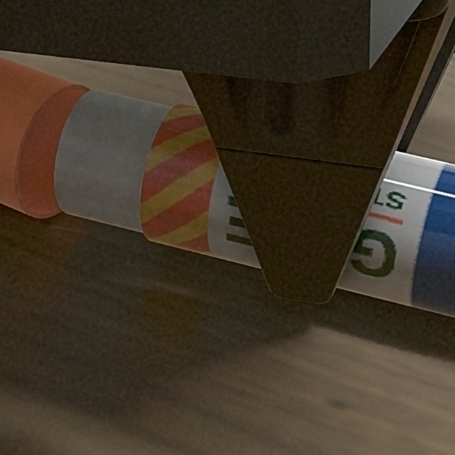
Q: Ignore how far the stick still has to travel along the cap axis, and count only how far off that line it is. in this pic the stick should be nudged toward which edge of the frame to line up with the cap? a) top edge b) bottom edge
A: b

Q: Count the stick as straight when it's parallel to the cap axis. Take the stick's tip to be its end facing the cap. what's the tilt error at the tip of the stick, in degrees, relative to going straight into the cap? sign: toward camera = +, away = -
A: +10°

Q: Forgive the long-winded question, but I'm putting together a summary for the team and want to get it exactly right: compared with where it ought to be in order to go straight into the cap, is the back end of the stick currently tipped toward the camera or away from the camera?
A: Away

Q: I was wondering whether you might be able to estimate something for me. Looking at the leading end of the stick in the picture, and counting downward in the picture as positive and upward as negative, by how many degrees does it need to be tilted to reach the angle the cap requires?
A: -7°

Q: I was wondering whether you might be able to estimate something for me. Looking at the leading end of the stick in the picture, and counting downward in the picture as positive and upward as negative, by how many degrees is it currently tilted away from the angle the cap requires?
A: +7°

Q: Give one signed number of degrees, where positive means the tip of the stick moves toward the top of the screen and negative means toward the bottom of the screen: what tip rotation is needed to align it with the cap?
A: 7
